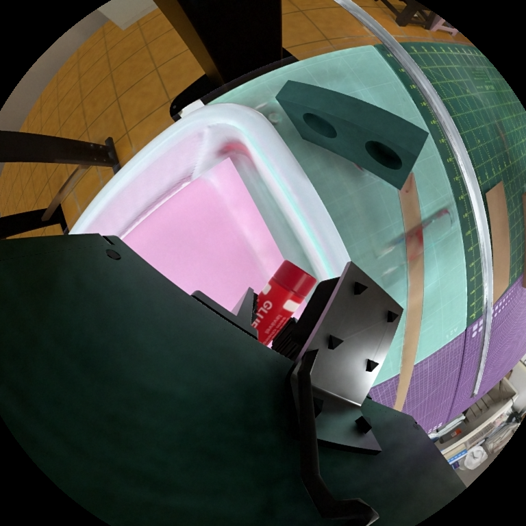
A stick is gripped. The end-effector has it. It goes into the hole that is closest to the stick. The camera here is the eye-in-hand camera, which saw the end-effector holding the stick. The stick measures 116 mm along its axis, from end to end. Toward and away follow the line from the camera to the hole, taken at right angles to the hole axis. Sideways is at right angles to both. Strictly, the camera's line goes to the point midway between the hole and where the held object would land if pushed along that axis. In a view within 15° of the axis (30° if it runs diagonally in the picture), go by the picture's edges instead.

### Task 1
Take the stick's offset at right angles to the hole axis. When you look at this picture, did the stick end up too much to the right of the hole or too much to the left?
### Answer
left
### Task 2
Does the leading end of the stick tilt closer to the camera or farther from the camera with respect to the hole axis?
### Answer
Farther
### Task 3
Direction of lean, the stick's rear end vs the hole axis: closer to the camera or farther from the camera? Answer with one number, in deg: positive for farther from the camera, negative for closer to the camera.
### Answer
-13
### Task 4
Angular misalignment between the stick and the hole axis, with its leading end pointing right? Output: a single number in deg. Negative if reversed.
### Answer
-2
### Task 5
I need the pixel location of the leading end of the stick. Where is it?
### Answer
(301, 269)
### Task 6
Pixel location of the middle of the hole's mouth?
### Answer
(383, 155)
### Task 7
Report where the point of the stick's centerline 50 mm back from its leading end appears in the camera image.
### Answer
(261, 328)
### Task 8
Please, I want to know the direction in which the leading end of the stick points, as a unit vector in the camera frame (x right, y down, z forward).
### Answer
[0.55, -0.84, -0.06]
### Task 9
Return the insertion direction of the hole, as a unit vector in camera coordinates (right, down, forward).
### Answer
[0.51, -0.81, -0.29]
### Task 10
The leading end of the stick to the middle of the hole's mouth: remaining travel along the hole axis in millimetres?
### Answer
98 mm
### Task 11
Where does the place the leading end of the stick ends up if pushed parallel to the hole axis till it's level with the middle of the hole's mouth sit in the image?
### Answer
(376, 151)
